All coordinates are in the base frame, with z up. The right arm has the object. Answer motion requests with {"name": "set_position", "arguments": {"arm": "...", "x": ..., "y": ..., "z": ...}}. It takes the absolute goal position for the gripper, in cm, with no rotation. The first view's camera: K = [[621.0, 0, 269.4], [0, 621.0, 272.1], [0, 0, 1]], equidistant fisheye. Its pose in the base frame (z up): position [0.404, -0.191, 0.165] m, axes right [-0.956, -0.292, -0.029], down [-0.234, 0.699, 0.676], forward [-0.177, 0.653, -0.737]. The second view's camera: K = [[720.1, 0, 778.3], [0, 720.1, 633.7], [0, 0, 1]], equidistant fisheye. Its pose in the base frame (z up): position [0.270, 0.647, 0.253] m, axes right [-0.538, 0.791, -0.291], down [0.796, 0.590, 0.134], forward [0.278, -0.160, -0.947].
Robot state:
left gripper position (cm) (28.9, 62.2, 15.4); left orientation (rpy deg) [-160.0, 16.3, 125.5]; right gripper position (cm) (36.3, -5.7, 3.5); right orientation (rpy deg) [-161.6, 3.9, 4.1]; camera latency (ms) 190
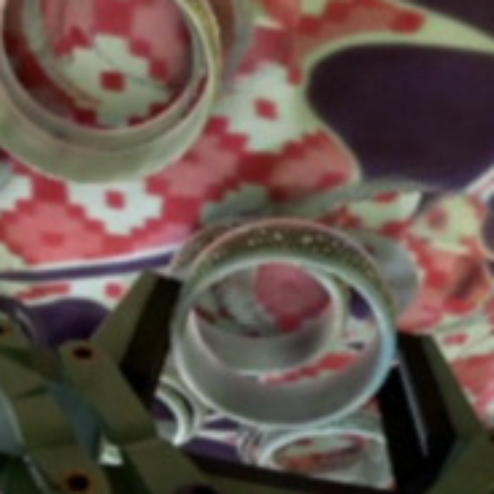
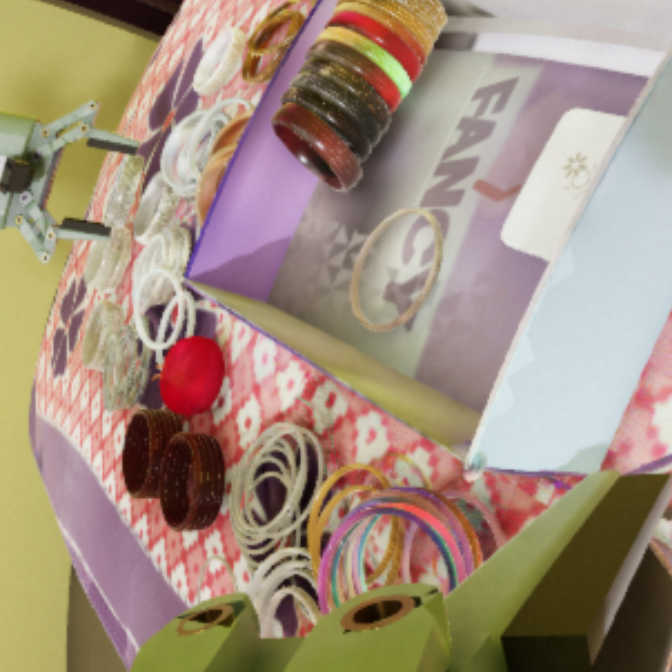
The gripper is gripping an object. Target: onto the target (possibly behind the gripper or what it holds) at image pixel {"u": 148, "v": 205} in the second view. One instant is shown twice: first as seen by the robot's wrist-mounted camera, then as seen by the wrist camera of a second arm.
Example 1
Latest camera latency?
190 ms

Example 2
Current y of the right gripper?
-5.7
